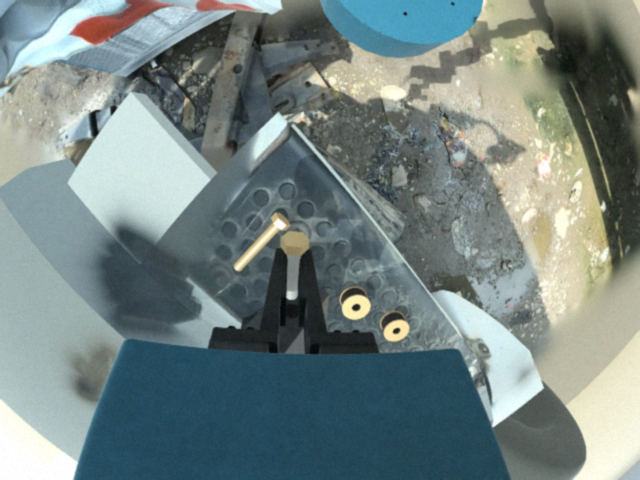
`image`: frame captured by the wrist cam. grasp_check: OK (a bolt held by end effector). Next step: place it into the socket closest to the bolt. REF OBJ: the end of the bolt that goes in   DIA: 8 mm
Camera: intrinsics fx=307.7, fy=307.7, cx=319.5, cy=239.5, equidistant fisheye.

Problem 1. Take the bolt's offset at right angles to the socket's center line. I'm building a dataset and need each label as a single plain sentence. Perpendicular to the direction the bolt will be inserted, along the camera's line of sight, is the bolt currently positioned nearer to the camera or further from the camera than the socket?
It is positioned further from the camera.
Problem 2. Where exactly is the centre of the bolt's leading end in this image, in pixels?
(291, 295)
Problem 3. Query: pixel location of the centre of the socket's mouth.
(291, 310)
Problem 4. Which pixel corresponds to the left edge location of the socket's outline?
(282, 310)
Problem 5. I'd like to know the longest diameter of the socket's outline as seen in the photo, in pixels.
19
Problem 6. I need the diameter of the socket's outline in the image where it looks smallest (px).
14
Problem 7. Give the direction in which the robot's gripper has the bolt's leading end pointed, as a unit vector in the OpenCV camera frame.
[-0.10, 0.79, 0.60]
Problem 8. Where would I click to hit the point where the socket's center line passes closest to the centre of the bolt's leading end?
(292, 297)
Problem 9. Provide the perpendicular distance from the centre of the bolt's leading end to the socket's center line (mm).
1.9
